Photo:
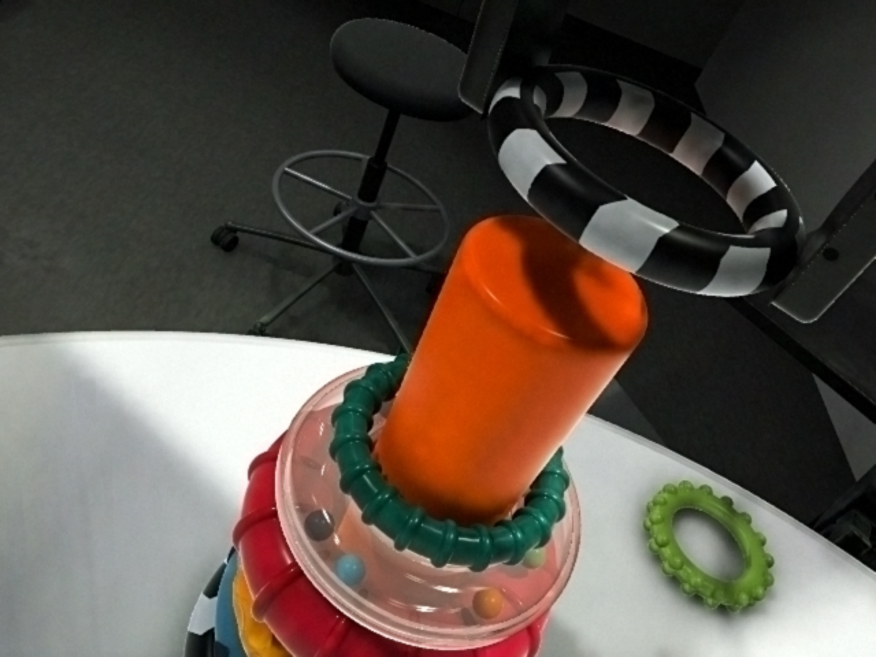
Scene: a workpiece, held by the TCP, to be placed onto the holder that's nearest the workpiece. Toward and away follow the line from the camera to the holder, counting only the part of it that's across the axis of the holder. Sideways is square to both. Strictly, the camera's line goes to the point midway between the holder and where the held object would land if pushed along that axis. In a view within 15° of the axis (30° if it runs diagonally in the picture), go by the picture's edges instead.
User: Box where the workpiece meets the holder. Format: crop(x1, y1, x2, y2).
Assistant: crop(376, 0, 876, 500)
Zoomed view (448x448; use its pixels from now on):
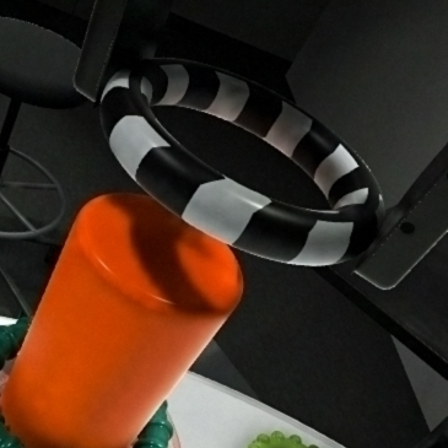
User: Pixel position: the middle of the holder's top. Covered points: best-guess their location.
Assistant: (165, 242)
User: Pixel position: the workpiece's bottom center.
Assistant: (230, 174)
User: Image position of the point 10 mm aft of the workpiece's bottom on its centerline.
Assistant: (255, 132)
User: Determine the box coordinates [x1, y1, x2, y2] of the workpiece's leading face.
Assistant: [100, 97, 356, 271]
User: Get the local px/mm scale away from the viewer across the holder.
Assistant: 2.4
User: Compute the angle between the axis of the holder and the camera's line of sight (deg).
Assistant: 59
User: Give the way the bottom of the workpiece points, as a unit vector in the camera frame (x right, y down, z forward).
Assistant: [-0.33, 0.69, 0.64]
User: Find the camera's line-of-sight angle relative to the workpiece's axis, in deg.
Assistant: 66
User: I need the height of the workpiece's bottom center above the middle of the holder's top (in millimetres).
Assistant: 19
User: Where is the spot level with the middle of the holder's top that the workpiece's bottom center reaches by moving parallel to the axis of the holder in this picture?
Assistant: (186, 245)
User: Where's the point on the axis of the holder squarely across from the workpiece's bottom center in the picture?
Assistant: (207, 170)
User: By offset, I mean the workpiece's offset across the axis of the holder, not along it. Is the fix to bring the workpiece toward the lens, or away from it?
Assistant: Toward the lens, 4 mm.
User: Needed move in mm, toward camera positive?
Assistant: 4 mm
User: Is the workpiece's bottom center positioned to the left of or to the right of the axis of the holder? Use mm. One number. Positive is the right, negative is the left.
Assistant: 4
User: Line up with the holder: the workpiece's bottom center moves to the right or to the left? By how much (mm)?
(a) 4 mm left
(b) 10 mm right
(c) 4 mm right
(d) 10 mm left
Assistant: a
